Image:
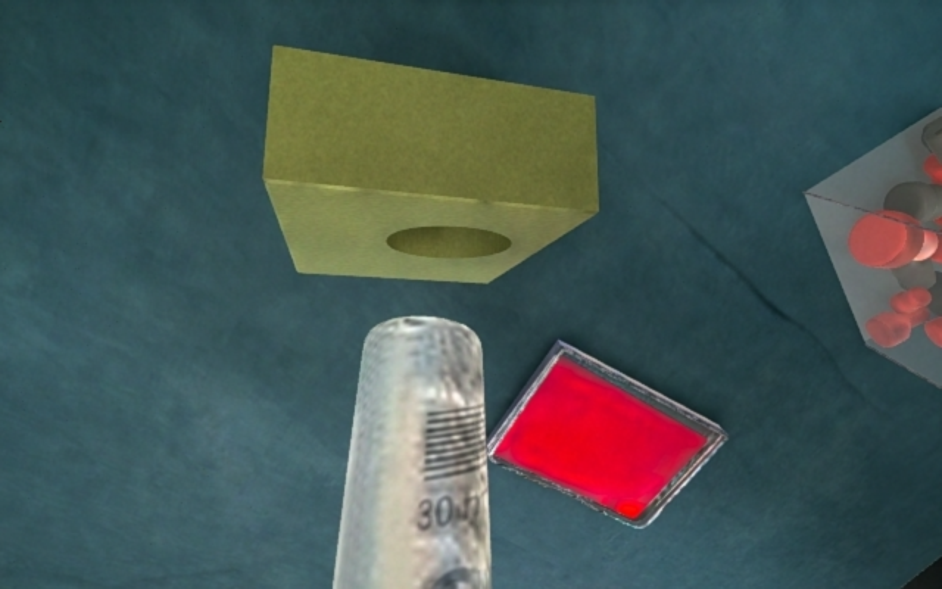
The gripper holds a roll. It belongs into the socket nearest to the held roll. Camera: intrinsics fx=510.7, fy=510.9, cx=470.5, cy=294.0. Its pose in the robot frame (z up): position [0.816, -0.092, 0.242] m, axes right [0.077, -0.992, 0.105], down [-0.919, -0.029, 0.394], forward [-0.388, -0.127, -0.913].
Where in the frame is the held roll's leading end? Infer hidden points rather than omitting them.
[423, 341]
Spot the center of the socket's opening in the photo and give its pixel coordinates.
[449, 244]
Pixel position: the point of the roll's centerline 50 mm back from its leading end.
[415, 519]
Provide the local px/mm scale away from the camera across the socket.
0.9
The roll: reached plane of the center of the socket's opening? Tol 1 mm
No
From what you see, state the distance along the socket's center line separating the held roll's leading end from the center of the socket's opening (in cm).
2.9 cm
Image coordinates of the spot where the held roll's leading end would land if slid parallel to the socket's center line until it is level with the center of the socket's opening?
[425, 248]
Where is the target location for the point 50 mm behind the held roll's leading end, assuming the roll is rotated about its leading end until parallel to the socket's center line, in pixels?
[419, 515]
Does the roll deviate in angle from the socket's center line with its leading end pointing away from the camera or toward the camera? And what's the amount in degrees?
Away, 23 degrees
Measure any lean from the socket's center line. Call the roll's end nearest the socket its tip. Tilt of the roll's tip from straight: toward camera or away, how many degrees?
Away, 23°
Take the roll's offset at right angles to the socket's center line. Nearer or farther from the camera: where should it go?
nearer
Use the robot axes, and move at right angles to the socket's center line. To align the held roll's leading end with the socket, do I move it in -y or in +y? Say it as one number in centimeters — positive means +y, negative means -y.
-0.7
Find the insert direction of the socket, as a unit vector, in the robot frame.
[0.84, 0.00, -0.54]
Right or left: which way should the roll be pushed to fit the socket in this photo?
It should be pushed to the right.
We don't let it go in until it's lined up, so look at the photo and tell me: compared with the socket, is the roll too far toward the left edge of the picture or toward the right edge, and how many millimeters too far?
Toward the left edge, 7 mm
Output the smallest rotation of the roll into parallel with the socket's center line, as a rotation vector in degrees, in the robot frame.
[1, -22, 2]
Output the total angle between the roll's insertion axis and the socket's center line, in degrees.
23 degrees
